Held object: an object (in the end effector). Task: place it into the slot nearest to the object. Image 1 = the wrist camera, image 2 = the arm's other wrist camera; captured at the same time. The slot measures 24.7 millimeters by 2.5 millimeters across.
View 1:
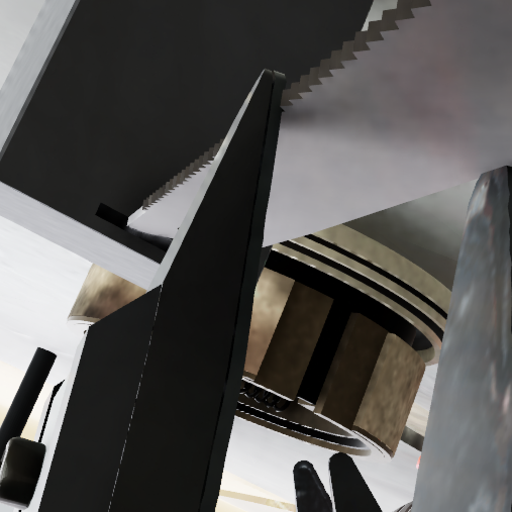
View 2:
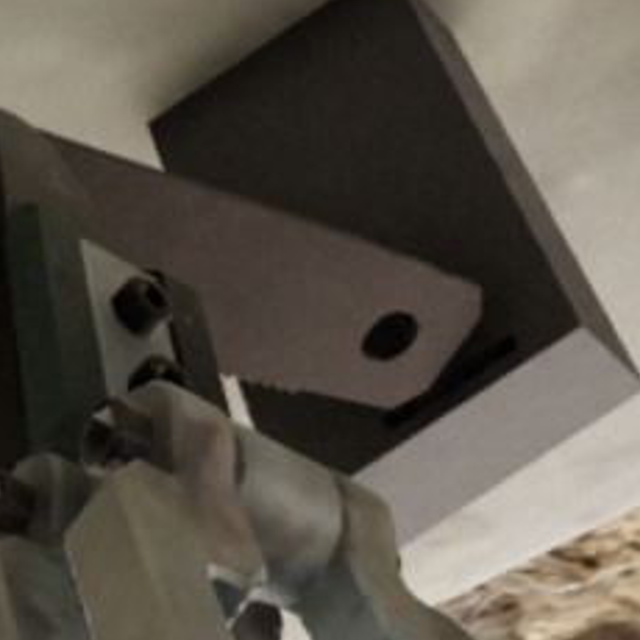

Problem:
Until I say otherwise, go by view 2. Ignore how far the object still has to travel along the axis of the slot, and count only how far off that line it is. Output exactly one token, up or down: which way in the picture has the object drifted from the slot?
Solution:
up
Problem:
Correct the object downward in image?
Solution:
Yes
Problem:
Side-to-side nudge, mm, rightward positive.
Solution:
-2.6 mm
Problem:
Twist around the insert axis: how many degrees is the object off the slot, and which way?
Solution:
14°, counterclockwise
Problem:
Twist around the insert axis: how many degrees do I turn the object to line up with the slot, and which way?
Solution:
14°, clockwise
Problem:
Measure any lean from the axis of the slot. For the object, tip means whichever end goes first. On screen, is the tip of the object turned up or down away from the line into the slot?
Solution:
up
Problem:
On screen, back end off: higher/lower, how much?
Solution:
Lower, 8°
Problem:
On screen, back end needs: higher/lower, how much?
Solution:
Higher, 8°
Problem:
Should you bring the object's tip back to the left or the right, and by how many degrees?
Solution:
The left, 10°
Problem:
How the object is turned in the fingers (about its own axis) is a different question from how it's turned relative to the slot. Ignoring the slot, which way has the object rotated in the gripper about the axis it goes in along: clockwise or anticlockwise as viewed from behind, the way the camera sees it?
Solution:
anticlockwise
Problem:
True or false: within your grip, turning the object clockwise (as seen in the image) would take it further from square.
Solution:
False
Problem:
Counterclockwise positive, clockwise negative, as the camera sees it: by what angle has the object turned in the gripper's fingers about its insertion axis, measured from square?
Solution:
7°
